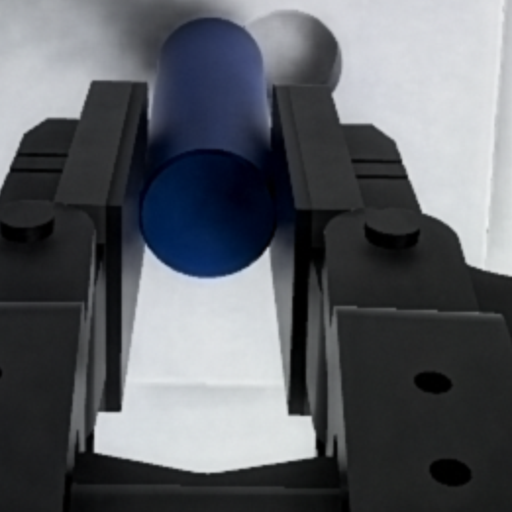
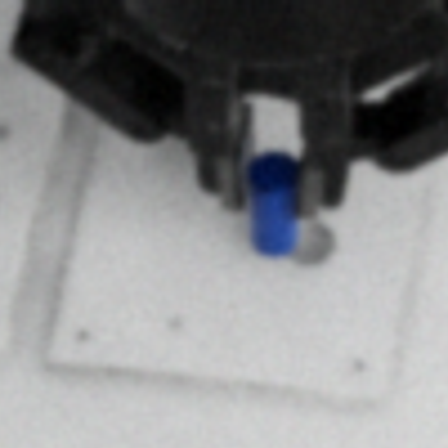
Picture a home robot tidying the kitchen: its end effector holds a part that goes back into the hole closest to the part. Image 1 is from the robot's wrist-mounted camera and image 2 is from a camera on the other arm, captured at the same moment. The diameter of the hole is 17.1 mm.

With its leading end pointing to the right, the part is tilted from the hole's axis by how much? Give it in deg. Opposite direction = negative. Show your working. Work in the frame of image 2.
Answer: Leading end at (274, 238)
30 mm back along its center line: (274, 198)
If it were straight, that would be at (273, 199)
The difference has a component of 1.3 px to the right
At about 3.28 px/mm, that's 1.3 / 3.28 = 0.4 mm
Its tail end leans asin(0.4 / 30) = 1° that way, so its leading end points to the left
Answer: -1
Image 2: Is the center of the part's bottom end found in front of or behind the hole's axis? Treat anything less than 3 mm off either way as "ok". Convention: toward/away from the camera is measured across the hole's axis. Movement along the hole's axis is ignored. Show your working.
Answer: Image 2: leading end at (274, 238), hole at (308, 242)
Image 1: leading end at (210, 67), hole at (284, 64)
Let g be the gap along the axis, d the offset away from image 2's camera, and s the offset to the right in image 2
s ≈ -11.1 mm
In image 2 it looks 1.3 mm out along the axis: 0.44 g + 0.9 d + 0.02 s = 1.3
In image 1 it looks -0.8 mm out along the axis: 0.35 g - 0.94 d - 0.03 s = -0.8
Solving: g = 0.6 mm, d = 1.4 mm
Answer: ok
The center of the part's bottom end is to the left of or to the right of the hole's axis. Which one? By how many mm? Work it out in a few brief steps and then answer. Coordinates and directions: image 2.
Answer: Leading end at (274, 238), hole at (308, 242)
Gap along the axis ≈ 0.7 mm
Pushed straight in, it lands at (274, 239)
Its miss has a component of 34.1 px to the left
Scale that way ≈ 3.07 px/mm
Offset = 34.1 / 3.07 = 11.1 mm
Answer: 11.1 mm left
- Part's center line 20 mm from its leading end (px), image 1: (209, 117)
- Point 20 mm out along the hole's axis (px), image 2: (309, 216)
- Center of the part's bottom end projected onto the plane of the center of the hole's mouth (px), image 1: (210, 65)
